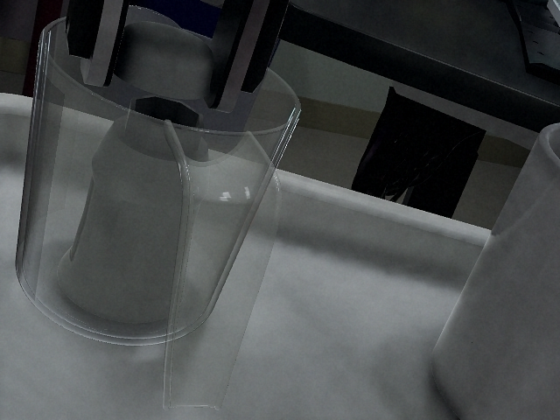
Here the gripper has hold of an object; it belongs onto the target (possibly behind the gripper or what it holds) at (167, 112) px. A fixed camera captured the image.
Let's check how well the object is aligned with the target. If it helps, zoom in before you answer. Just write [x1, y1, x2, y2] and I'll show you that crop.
[30, 0, 210, 180]
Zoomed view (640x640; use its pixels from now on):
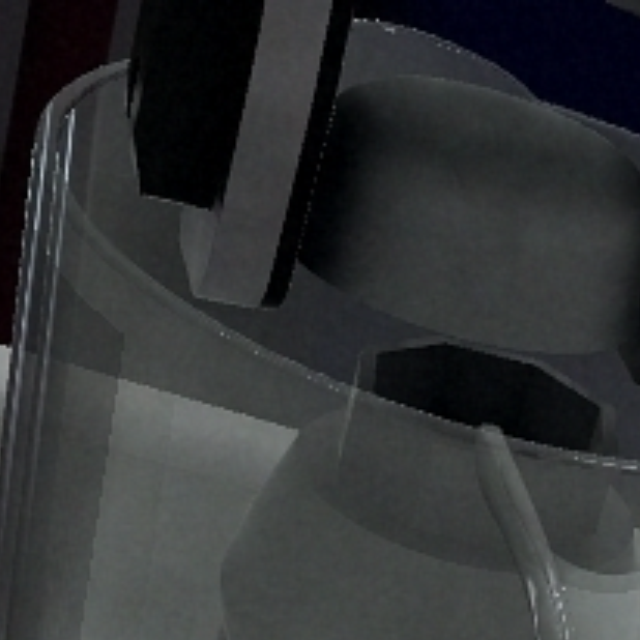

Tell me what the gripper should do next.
Move the object 5 mm right and 9 mm to the far side. Then guide it straight on.
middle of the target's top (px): [489, 400]
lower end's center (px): [459, 270]
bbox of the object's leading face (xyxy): [275, 192, 638, 353]
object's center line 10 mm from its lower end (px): [491, 158]
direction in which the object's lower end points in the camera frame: [-0.32, 0.85, 0.43]
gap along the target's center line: 14 mm
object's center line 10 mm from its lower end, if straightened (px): [488, 159]
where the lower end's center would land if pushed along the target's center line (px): [420, 422]
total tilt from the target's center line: 2.1°
